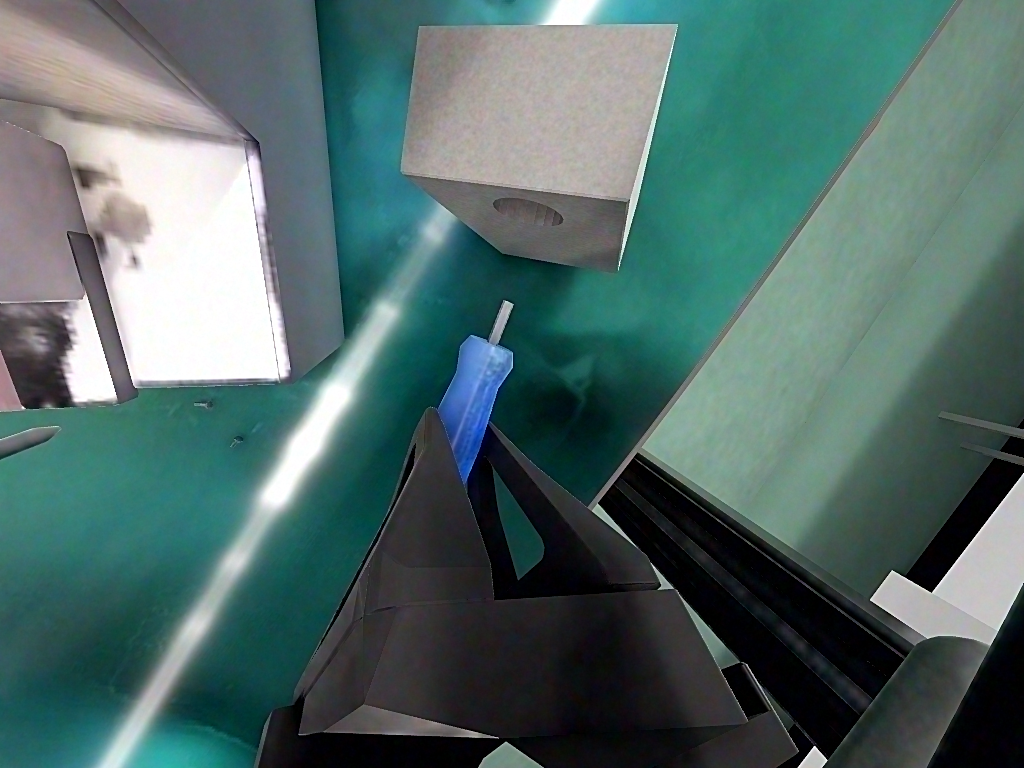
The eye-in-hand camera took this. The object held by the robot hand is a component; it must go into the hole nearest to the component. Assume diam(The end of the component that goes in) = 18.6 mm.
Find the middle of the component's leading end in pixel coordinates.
[508, 302]
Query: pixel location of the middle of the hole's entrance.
[528, 213]
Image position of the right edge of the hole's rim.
[563, 221]
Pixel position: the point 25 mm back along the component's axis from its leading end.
[483, 366]
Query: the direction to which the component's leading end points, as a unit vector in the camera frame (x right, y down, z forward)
[0.38, -0.91, -0.18]
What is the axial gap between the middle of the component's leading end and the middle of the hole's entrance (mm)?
29.6
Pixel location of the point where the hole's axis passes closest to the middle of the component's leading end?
[509, 302]
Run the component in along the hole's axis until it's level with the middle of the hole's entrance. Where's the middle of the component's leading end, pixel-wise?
[527, 213]
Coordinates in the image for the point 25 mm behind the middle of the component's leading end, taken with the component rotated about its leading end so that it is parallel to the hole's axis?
[494, 369]
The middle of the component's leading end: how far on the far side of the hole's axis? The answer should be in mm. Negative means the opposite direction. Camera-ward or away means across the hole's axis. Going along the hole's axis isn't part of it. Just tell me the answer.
0.6
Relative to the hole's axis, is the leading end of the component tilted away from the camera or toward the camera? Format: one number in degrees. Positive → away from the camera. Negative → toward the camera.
1
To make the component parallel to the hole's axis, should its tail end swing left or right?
right
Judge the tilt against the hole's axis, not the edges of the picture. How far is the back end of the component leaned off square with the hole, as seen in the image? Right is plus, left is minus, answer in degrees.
-10°
